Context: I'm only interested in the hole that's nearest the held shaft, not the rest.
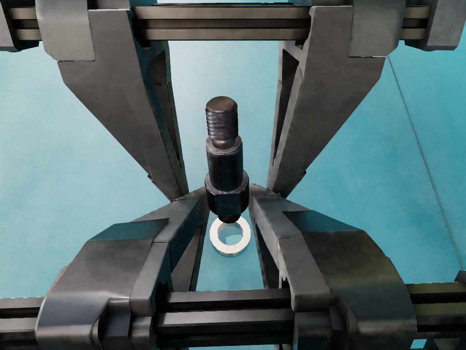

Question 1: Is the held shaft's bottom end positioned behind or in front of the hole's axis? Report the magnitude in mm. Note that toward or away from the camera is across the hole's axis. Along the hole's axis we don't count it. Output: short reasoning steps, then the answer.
Lower end at [229, 215], hole at [230, 232]
Gap along the axis ≈ 34.3 mm
Pushed straight in, it lands at [230, 236]
Its miss has a component of 3.8 px toward the viewer
Scale that way ≈ 1.61 px/mm
Offset = 3.8 / 1.61 = 2.4 mm
Answer: In front, 2.4 mm
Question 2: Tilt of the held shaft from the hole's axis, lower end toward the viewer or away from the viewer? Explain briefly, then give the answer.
If it were straight, the held shaft would be seen about 21° from end-on
It's seen about 37° from end-on
Its top leans 37 - 21 = 16° away from the viewer, so its lower end points toward the viewer
Answer: Toward
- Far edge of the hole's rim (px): [229, 220]
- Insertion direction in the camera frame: [0.01, 0.48, 0.88]
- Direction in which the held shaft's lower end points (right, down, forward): [0.04, 0.70, 0.72]
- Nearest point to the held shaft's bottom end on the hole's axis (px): [229, 211]
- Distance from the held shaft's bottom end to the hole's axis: 2.4 mm
